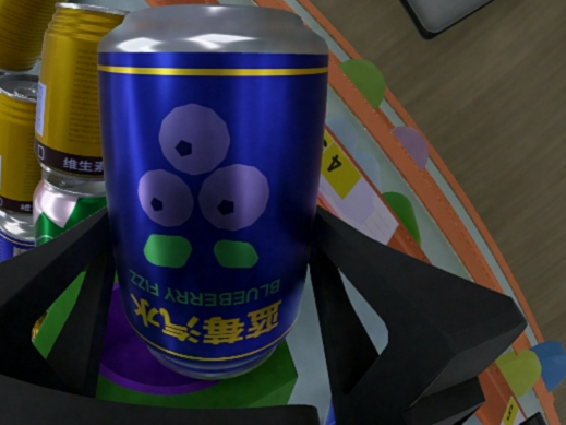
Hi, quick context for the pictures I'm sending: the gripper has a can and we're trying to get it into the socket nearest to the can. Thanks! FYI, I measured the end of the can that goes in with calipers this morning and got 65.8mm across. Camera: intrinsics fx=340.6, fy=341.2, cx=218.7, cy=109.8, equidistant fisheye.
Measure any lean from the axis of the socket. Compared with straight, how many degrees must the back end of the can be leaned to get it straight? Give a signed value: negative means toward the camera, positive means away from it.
+3°

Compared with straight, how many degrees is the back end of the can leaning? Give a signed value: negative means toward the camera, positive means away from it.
-3°

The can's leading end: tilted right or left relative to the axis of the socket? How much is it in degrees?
4° right

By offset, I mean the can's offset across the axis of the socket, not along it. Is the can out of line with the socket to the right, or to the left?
right

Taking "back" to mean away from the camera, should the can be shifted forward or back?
back

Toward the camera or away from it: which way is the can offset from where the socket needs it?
Toward
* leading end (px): (211, 327)
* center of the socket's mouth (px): (163, 325)
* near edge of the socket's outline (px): (155, 385)
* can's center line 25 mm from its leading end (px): (211, 282)
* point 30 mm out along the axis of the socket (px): (164, 271)
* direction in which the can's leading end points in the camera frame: [-0.01, 0.98, 0.19]
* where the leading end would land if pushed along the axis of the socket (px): (210, 338)
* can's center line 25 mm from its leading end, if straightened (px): (216, 280)
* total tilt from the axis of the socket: 5°
